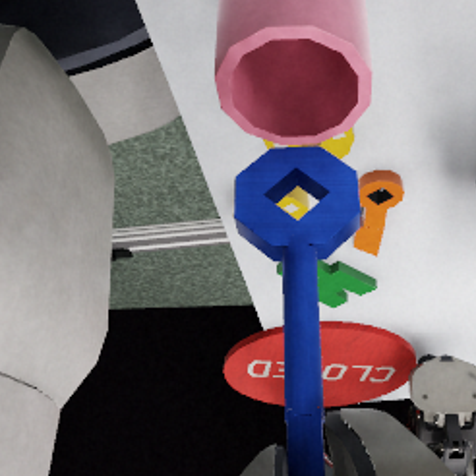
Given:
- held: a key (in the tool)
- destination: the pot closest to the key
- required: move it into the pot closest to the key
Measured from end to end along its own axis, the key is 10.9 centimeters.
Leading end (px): (296, 155)
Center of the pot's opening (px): (294, 92)
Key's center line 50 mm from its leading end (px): (301, 305)
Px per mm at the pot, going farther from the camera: 2.6
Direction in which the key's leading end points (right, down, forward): [-0.06, -0.88, 0.46]
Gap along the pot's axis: 20.9 mm
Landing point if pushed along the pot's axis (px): (294, 102)
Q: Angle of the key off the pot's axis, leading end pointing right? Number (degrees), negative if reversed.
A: 0
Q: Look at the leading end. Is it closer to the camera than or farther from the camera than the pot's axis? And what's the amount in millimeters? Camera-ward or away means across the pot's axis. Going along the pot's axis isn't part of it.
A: Farther, 4.0 mm
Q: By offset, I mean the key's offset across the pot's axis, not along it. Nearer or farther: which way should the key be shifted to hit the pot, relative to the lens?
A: Nearer
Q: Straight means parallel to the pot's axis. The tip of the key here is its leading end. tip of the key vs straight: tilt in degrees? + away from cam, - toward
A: +2°
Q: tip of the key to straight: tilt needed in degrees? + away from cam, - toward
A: -2°
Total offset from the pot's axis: 4.0 mm
